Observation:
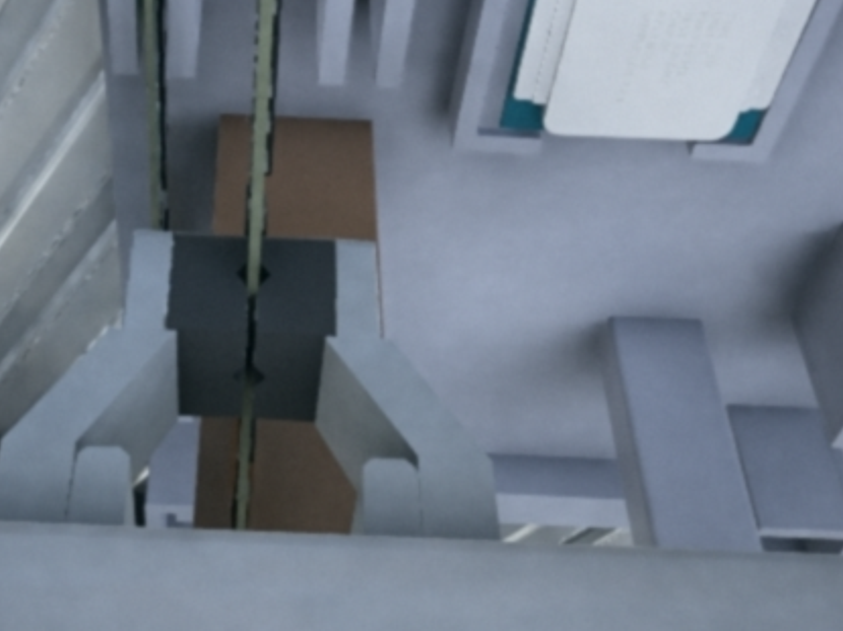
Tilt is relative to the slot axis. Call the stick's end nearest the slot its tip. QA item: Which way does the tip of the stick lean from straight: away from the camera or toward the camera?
The tip leans 2° toward the camera.
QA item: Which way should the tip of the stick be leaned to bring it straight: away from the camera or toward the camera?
The tip should be leaned 2° away from the camera.
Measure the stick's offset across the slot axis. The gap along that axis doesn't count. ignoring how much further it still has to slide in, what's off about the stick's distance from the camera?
it's too close
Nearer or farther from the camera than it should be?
nearer
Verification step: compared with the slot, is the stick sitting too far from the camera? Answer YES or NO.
NO
